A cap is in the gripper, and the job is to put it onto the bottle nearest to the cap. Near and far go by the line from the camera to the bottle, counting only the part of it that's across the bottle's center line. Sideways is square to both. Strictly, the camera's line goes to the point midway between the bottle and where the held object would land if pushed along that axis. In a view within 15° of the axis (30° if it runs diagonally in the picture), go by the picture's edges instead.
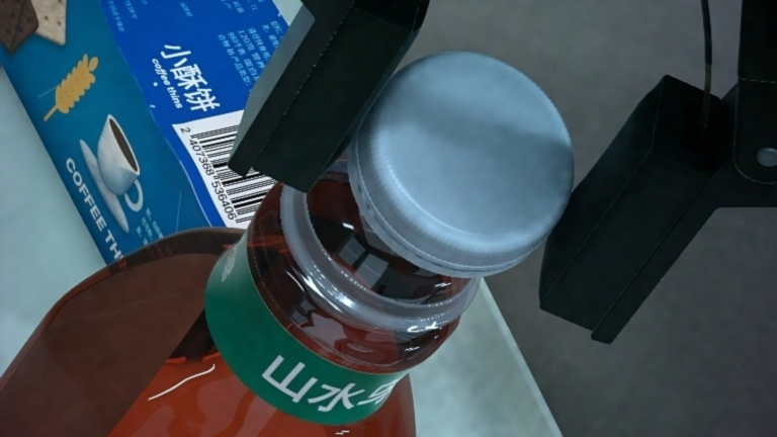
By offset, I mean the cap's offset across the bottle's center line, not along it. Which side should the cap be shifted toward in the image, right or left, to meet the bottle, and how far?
Left, 3 mm

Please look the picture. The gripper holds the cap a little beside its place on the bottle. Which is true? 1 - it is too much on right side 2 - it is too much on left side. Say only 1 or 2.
1

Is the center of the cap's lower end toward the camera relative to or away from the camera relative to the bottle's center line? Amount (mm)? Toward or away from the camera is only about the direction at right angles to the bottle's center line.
away, 2 mm

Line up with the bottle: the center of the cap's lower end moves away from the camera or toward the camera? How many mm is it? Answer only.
toward, 2 mm

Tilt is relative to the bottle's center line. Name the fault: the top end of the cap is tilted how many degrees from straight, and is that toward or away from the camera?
14 degrees toward the camera

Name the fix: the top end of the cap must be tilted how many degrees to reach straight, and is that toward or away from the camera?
14 degrees away from the camera
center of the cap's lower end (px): (452, 173)
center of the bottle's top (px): (417, 191)
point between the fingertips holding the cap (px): (421, 226)
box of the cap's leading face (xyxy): [347, 71, 555, 278]
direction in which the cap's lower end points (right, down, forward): [-0.33, 0.37, 0.87]
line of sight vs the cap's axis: 31°
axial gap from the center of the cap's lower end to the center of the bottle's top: 7 mm
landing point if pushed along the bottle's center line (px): (434, 194)
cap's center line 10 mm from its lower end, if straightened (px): (478, 142)
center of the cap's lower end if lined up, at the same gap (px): (435, 170)
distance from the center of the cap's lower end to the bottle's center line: 3 mm
